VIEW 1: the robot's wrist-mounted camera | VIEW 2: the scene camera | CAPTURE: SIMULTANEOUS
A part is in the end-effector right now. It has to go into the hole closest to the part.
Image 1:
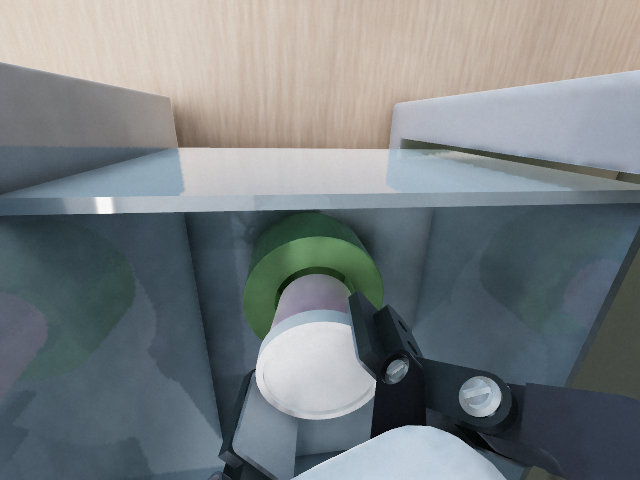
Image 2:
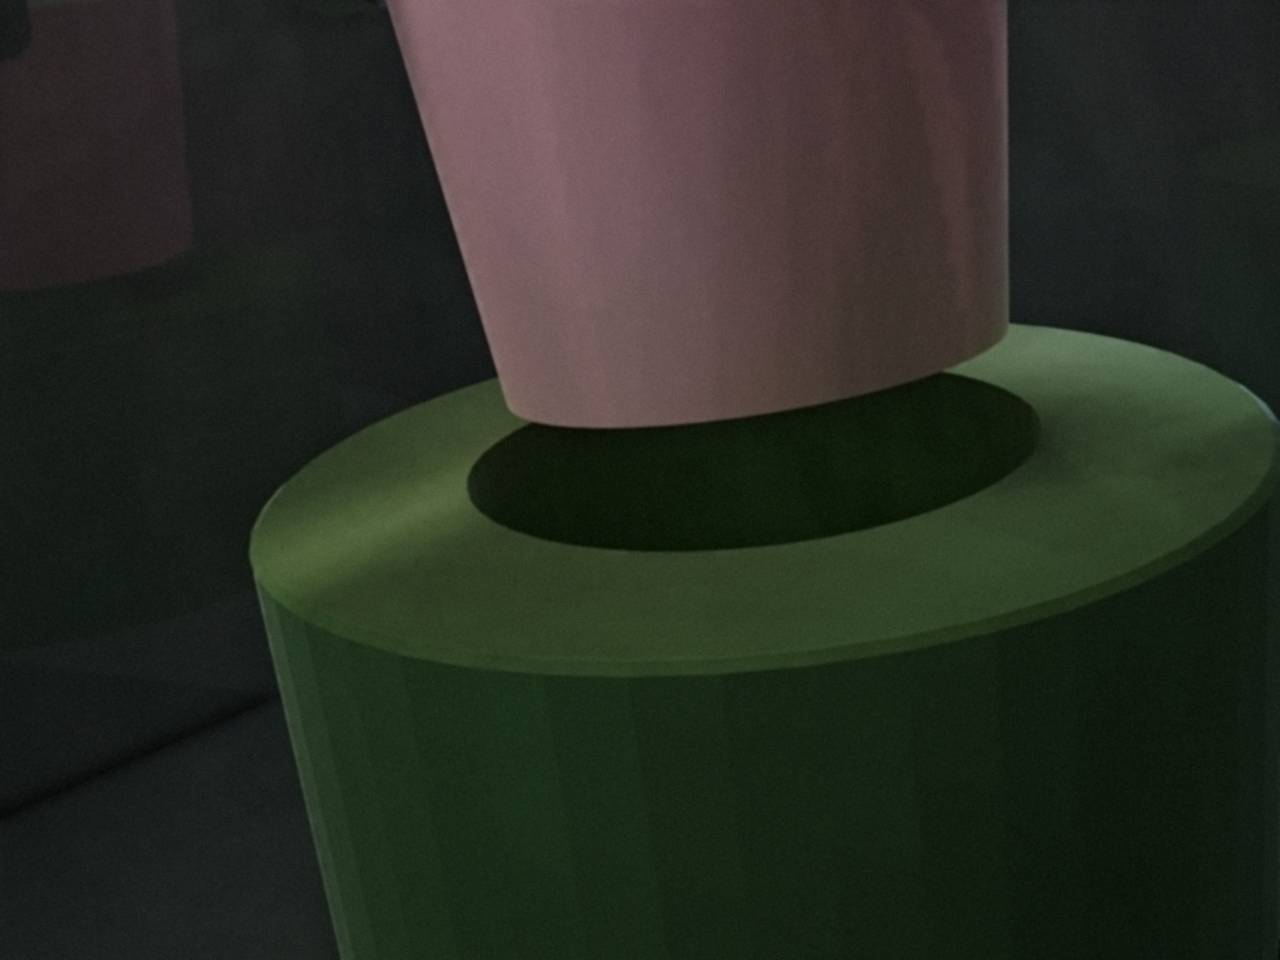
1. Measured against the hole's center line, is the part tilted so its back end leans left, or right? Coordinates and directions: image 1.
Left

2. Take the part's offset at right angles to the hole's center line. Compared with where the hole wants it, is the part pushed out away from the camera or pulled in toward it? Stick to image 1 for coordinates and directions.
Pulled in

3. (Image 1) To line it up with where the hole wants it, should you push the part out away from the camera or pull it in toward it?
Push out

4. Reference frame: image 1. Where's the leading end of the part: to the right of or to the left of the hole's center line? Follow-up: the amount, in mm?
0.1 mm left

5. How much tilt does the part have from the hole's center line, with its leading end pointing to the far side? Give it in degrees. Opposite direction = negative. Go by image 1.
1
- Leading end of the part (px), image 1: (316, 306)
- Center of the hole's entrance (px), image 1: (315, 302)
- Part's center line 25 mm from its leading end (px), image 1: (318, 335)
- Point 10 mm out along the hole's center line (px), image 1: (317, 312)
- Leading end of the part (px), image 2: (753, 358)
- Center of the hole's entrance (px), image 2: (748, 442)
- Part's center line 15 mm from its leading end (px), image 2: (727, 188)
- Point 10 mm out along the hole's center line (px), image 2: (736, 332)
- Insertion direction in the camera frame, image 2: [0.12, 0.94, 0.32]
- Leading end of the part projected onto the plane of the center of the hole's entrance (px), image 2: (761, 434)
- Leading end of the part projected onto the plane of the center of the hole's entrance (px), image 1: (314, 299)

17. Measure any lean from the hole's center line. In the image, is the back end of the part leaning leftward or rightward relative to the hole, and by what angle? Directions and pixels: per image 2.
Leftward, 3°

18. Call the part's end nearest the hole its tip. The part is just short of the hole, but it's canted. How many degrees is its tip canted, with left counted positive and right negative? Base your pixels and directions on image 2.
-3°
